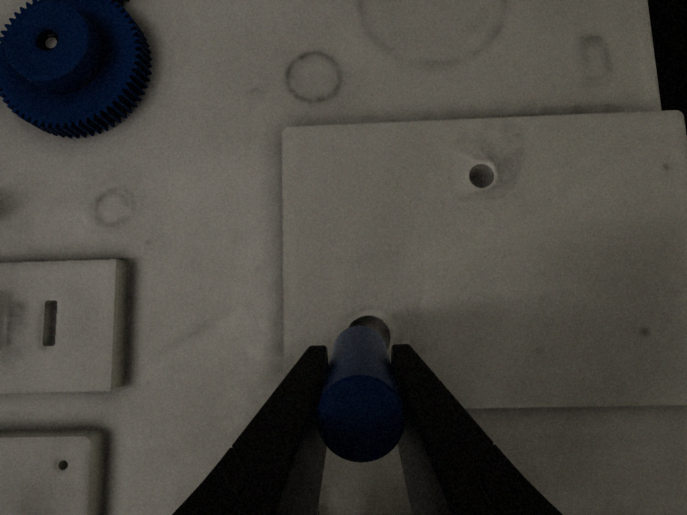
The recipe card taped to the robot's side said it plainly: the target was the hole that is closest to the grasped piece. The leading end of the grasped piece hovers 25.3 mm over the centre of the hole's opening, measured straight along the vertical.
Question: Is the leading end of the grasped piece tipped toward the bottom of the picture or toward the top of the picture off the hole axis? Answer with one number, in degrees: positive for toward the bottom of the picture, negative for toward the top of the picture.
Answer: -8

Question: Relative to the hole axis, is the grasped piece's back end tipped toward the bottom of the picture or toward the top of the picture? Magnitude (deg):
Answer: 8 deg down

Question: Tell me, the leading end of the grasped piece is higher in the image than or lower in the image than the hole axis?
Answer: lower

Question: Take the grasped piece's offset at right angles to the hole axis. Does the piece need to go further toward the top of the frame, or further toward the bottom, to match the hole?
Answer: Further toward the top

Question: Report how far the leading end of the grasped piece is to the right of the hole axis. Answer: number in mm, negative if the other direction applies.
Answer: -3

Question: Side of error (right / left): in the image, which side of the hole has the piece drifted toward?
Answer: Left

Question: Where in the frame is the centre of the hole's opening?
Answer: [369, 340]

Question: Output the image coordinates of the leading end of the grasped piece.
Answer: [359, 351]

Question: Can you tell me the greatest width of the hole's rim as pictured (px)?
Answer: 49

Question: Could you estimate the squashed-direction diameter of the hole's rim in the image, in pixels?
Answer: 48

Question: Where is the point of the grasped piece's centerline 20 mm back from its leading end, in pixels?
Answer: [360, 371]

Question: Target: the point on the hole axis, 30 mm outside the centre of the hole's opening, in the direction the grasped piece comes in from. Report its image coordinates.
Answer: [371, 347]

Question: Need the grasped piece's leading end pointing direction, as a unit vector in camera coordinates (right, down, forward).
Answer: [0.04, -0.02, 1.00]

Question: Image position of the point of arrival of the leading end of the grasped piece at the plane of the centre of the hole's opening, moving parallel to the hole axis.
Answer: [359, 344]

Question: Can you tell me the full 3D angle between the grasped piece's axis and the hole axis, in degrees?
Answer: 8

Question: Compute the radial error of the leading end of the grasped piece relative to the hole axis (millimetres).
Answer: 4
